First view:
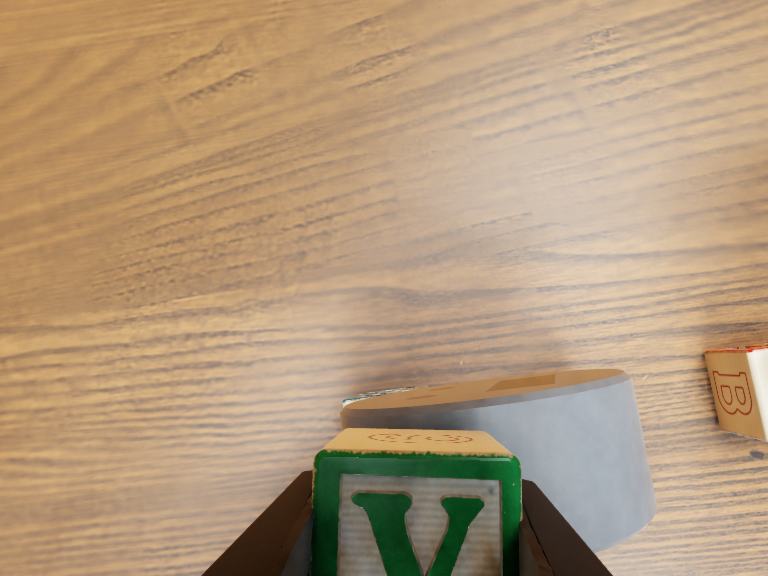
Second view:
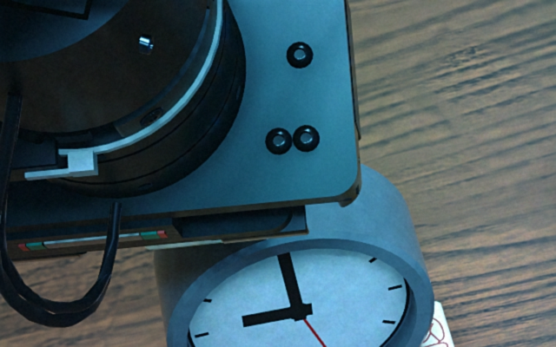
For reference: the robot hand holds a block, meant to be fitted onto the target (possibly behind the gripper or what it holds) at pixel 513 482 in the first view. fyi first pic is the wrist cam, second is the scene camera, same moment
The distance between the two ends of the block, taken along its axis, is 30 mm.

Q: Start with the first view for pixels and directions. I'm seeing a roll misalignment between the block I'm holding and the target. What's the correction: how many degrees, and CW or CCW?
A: 8.8° CCW

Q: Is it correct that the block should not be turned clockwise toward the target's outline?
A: Yes

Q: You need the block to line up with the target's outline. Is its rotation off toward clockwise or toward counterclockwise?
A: It's off toward clockwise.

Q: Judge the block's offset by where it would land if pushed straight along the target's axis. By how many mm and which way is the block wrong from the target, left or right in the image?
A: 19 mm left

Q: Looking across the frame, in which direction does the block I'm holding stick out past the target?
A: To the left.

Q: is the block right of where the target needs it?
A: no

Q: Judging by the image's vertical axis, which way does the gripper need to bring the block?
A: Up

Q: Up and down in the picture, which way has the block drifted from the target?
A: Down
